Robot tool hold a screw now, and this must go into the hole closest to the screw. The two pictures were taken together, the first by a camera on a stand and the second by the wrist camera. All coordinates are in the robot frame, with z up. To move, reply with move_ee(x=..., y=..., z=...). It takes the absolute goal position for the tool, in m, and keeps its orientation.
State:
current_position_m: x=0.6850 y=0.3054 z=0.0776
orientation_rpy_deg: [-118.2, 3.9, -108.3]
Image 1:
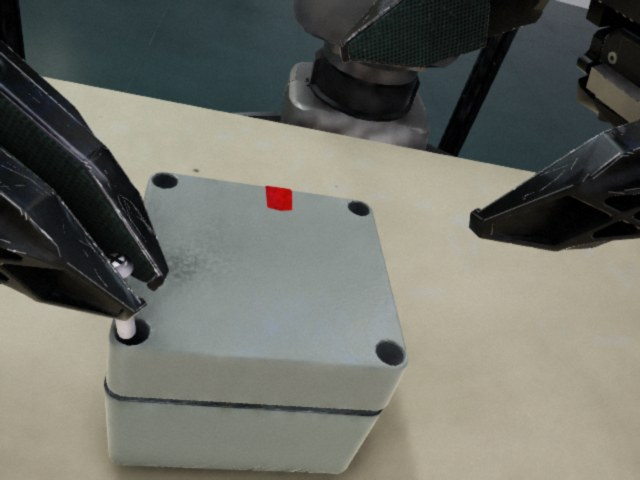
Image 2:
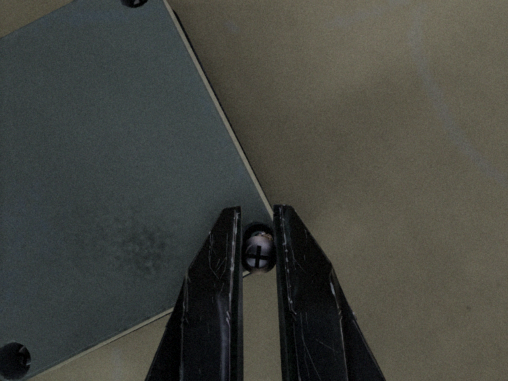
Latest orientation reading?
[-118.2, 3.9, -108.3]
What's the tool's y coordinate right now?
0.3054 m
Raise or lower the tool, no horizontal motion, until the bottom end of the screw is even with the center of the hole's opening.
move_ee(x=0.6850, y=0.3054, z=0.0769)
